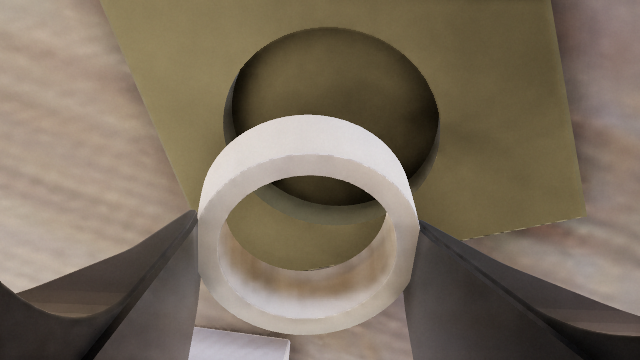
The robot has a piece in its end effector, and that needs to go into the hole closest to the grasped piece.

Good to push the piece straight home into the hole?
No. Tilt the piece's rear end 9° to the left, pivoting on its leading end. Move the piece 9.4 mm nearer to the camera. Then slide it straight in.
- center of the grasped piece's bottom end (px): [306, 206]
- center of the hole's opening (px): [330, 132]
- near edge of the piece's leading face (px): [328, 114]
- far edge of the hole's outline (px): [308, 222]
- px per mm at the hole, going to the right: 4.7
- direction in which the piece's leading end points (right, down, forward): [-0.04, -0.52, 0.85]
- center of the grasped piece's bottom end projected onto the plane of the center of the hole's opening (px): [315, 169]
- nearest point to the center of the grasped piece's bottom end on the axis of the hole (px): [322, 167]
